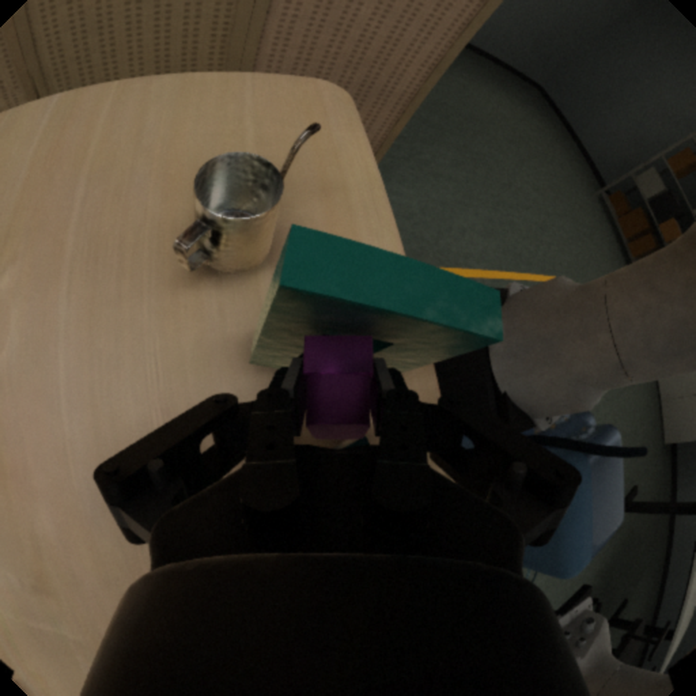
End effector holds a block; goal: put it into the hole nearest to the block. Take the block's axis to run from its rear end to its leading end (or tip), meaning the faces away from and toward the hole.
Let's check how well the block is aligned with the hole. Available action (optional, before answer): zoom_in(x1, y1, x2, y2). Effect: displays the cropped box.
zoom_in(260, 270, 440, 450)
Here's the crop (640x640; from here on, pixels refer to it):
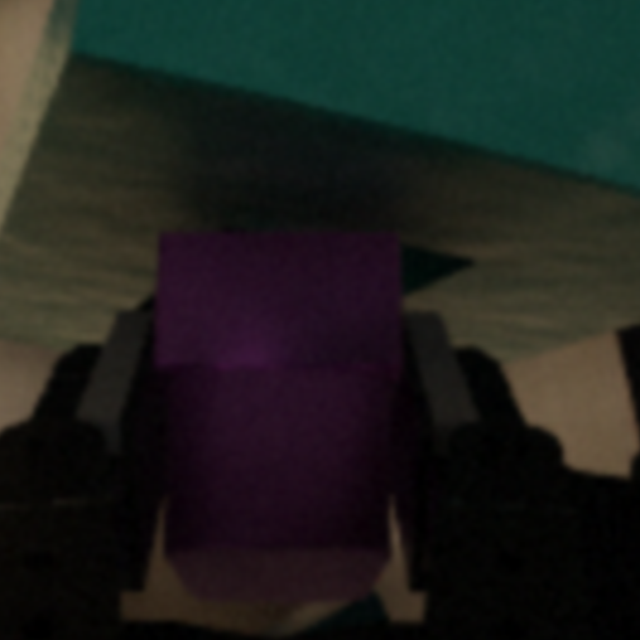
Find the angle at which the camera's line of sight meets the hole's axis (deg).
75
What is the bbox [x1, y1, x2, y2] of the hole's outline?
[133, 211, 480, 341]
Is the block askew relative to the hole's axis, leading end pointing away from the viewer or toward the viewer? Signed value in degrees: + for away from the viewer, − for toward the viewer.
7
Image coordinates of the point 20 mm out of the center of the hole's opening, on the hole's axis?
(271, 411)
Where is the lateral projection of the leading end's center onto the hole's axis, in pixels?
(278, 335)
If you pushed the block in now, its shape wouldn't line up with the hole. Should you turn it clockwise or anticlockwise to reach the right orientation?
Turn it clockwise.
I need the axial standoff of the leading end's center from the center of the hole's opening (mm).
7.7
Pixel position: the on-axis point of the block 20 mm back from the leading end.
(278, 448)
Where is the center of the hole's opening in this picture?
(283, 289)
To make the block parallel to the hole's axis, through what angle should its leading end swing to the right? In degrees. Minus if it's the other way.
5
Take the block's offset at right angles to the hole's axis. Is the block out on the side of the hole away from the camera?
No
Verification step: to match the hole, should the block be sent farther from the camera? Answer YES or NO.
YES
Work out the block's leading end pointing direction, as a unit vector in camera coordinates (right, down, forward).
[-0.01, -0.93, 0.38]
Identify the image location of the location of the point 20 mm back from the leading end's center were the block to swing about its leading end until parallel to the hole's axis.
(265, 451)
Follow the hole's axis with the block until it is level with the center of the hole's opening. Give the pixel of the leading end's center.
(284, 268)
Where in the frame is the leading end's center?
(279, 318)
